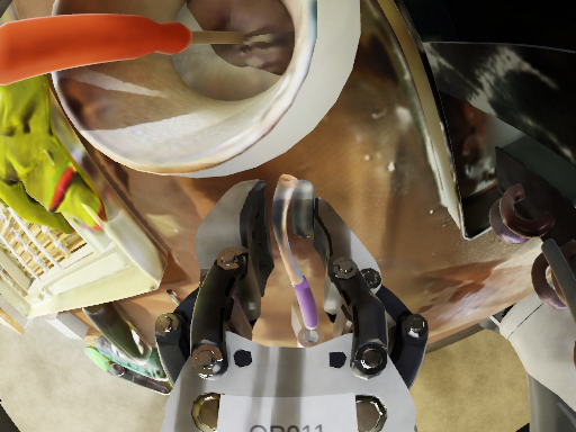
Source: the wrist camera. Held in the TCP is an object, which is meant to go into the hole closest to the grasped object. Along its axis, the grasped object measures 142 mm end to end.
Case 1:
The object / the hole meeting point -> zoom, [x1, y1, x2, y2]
[250, 260, 370, 380]
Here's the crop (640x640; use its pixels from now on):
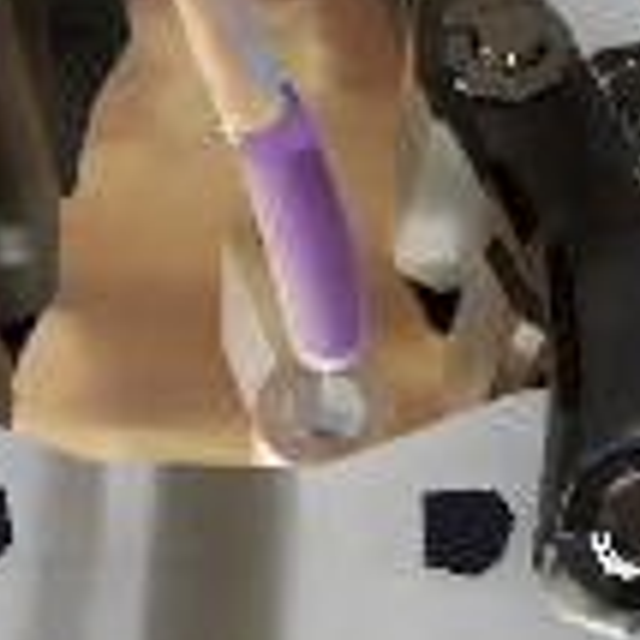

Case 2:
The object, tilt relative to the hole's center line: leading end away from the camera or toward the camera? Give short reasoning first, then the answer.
Leading end at [327, 338]
50 mm back along its center line: [295, 167]
If it were straight, that would be at [348, 157]
The difference has a component of 13.5 px toward the camera
At about 6.0 px/mm, that's 13.5 / 6.0 = 2.2 mm
Its tail end leans asin(2.2 / 50) = 3° that way, so its leading end points away from the camera
=> away

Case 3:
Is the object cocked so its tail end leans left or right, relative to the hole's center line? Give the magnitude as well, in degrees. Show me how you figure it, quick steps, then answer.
Leading end at [327, 338]
50 mm back along its center line: [295, 167]
If it were straight, that would be at [348, 157]
The difference has a component of 51.7 px left
At about 7.54 px/mm, that's 51.7 / 7.54 = 6.9 mm
Its tail end leans asin(6.9 / 50) = 8° that way, so its leading end points right
=> left, 8 degrees

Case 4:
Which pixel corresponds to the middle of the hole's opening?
[324, 409]

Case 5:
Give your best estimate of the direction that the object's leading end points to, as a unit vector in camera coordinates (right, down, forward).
[0.16, 0.77, 0.61]

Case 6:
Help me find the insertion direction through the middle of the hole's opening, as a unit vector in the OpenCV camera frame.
[0.01, 0.80, 0.60]

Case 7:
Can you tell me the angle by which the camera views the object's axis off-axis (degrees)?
28 degrees

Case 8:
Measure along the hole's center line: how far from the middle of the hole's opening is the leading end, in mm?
21.5 mm

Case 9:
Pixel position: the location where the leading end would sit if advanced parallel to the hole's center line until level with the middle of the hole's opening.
[320, 396]
